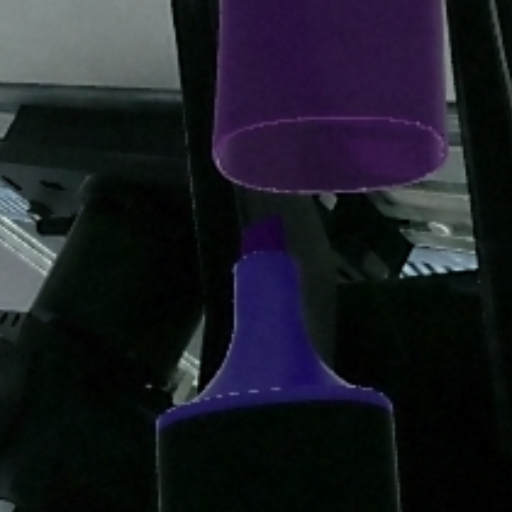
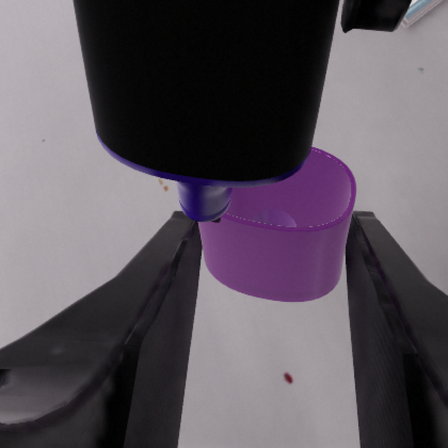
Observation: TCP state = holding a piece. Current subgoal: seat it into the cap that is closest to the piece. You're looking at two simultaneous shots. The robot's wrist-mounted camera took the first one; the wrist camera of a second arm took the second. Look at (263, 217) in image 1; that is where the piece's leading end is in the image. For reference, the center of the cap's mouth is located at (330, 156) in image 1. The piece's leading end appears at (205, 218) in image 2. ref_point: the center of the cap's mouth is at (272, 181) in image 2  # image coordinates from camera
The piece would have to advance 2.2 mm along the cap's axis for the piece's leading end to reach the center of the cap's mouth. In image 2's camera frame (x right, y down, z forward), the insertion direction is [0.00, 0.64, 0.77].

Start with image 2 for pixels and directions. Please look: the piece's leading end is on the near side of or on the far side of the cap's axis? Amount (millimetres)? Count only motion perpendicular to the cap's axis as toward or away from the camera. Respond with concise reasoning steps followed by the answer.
Image 2: leading end at (205, 218), cap at (272, 181)
Image 1: leading end at (263, 217), cap at (330, 156)
Let g be the gap along the axis, d the offset away from image 2's camera, and s the offset to the right in image 2
s ≈ -11.0 mm
In image 2 it looks -5.5 mm out along the axis: 0.49 g + 0.87 d + 0.08 s = -5.5
In image 1 it looks 7.0 mm out along the axis: 0.85 g - 0.49 d - 0.18 s = 7.0
Solving: g = 2.1 mm, d = -6.5 mm
Answer: near side, 6.5 mm
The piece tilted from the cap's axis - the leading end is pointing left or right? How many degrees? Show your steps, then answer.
Leading end at (205, 218)
30 mm back along its center line: (206, 107)
If it were straight, that would be at (189, 105)
The difference has a component of 16.8 px right
At about 8.13 px/mm, that's 16.8 / 8.13 = 2.1 mm
Its rear end leans asin(2.1 / 30) = 4° that way, so its leading end points left
Answer: left, 4°
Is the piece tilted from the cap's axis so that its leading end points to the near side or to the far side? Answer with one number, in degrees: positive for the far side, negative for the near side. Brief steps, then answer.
If it were straight, the piece would be seen about 27° from end-on
It's seen about 26° from end-on
Its rear end leans 27 - 26 = 1° to the near side, so its leading end points to the far side
Answer: 1
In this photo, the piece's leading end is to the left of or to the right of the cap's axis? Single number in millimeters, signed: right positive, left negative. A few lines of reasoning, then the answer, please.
Leading end at (205, 218), cap at (272, 181)
Gap along the axis ≈ 2.2 mm
Pushed straight in, it lands at (206, 224)
Its miss has a component of 69.2 px left
Scale that way ≈ 6.32 px/mm
Offset = 69.2 / 6.32 = 10.9 mm
Answer: -10.9
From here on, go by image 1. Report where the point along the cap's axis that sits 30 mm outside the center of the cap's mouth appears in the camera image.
(328, 401)
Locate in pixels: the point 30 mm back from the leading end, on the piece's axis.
(276, 449)
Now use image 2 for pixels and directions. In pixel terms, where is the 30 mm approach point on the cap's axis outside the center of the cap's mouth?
(272, 68)
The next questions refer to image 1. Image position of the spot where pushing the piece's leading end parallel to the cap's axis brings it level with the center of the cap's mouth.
(264, 201)
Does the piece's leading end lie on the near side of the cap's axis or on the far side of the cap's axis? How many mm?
far side, 10.2 mm
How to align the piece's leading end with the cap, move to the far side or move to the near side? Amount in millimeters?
near side, 10.2 mm
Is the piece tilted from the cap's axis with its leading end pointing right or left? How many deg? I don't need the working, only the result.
left, 4°
